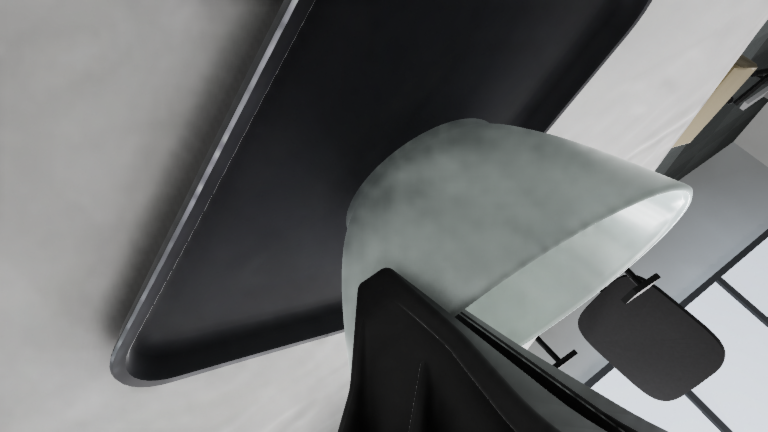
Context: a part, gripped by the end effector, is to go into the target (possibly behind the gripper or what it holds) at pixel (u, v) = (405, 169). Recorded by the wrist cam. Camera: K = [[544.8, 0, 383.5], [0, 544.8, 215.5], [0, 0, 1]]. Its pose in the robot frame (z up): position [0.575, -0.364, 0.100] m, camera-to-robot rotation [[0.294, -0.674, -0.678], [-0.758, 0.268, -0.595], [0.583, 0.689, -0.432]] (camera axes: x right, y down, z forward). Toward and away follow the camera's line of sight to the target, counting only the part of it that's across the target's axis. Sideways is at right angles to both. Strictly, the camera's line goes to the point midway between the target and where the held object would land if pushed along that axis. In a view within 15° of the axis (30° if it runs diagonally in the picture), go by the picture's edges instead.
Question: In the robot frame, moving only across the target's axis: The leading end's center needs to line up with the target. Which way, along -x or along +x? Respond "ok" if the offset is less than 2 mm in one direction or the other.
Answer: +x
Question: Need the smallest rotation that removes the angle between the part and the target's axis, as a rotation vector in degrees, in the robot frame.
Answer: [5, 4, 0]
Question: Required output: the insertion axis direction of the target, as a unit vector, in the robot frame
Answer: [0.00, 0.00, -1.00]
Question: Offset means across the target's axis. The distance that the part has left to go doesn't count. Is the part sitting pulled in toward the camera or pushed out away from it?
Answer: Pushed out away from the camera, 6.9 mm.
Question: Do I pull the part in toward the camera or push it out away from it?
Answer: Pull it in toward the camera, 6.9 mm.
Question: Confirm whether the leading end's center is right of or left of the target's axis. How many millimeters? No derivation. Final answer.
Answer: Right, 0.9 mm
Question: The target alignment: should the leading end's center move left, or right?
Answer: Left
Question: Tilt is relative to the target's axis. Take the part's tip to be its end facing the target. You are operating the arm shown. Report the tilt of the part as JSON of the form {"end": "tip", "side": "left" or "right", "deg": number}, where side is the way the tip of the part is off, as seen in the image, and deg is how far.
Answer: {"end": "tip", "side": "right", "deg": 6}
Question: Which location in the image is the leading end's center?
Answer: (423, 185)
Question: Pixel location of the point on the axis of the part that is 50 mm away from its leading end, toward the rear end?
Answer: (508, 301)
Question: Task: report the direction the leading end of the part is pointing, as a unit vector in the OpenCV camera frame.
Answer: [-0.50, -0.75, 0.43]
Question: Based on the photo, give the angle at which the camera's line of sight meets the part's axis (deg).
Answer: 64 deg
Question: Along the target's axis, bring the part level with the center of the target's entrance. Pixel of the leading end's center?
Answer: (413, 174)
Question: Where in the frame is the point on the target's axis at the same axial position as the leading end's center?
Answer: (415, 180)
